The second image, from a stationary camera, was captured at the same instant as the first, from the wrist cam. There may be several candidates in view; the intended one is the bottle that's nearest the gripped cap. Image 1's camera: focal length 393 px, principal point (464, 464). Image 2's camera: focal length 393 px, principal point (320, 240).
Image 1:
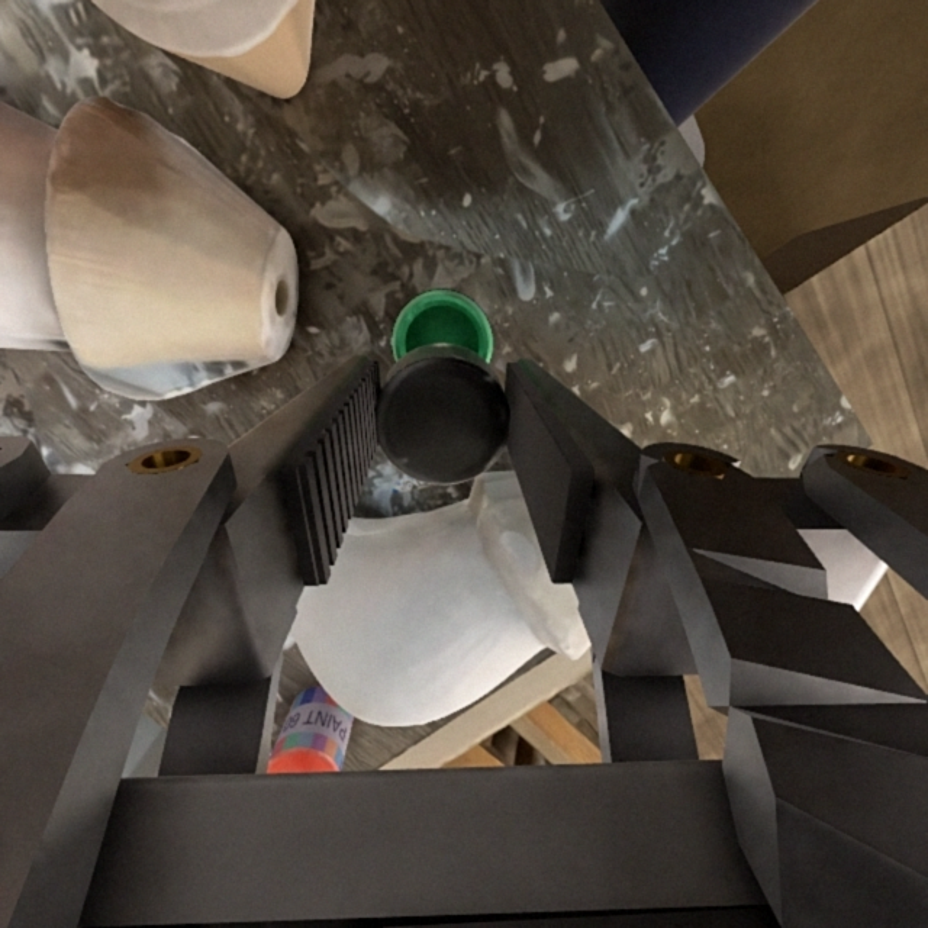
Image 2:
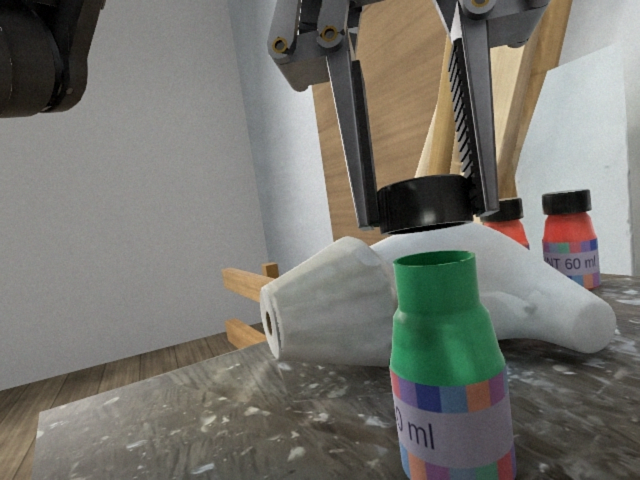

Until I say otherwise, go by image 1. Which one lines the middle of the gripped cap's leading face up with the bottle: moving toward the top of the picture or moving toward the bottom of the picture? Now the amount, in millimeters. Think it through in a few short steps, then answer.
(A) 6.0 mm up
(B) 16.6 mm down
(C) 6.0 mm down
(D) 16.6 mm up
Leading end at (442, 405), bottle at (441, 345)
Gap along the axis ≈ 8.9 mm
Pushed straight on, it lands at (442, 400)
Its miss has a component of 55.1 px toward the bottom of the picture
Scale that way ≈ 3.32 px/mm
Offset = 55.1 / 3.32 = 16.6 mm
So: D

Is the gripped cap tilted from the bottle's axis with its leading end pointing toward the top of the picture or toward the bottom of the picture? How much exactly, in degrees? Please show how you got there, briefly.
Leading end at (442, 405)
10 mm back along its center line: (443, 417)
If it were straight, that would be at (442, 411)
The difference has a component of 6.5 px toward the bottom of the picture
At about 3.68 px/mm, that's 6.5 / 3.68 = 1.8 mm
Its tail end leans asin(1.8 / 10) = 10° that way, so its leading end points toward the top of the picture
So: Up, 10°
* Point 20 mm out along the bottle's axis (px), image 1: (441, 346)
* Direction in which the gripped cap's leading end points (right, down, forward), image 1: [-0.06, -0.46, 0.88]
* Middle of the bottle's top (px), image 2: (433, 257)
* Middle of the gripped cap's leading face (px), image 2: (425, 228)
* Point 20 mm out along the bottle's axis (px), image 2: (426, 201)
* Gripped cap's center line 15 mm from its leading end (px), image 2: (420, 191)
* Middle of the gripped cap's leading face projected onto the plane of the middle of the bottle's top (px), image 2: (428, 250)
